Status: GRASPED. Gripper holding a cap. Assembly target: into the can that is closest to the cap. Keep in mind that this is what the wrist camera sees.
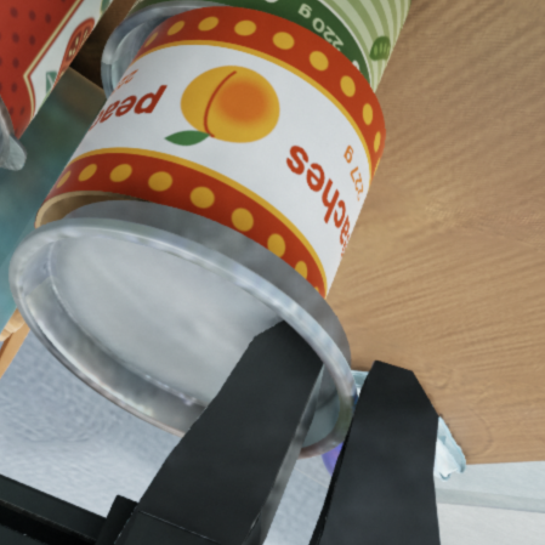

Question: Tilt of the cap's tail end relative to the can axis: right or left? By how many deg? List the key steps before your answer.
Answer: Leading end at [191, 318]
10 mm back along its center line: [168, 361]
If it were straight, that would be at [169, 364]
The difference has a component of 1.5 px left
At about 5.61 px/mm, that's 1.5 / 5.61 = 0.3 mm
Its tail end leans asin(0.3 / 10) = 2° that way, so its leading end points right
Final answer: 2° left

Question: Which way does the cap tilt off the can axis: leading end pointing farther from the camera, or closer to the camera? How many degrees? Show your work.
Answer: If it were straight, the cap would be seen about 67° from end-on
It's seen about 60° from end-on
Its tail end leans 67 - 60 = 7° closer to the camera, so its leading end points farther from the camera
Final answer: 7° farther

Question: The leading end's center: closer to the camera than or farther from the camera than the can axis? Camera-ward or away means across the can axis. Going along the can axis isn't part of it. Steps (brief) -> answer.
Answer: Leading end at [191, 318], can at [167, 287]
Gap along the axis ≈ 14.1 mm
Pushed straight in, it lands at [220, 257]
Its miss has a component of 50.6 px closer to the camera
Scale that way ≈ 2.14 px/mm
Offset = 50.6 / 2.14 = 23.6 mm
Final answer: Closer

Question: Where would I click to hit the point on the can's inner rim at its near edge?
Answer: [196, 222]

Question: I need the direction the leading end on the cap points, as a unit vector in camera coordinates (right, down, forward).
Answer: [0.42, -0.75, 0.51]
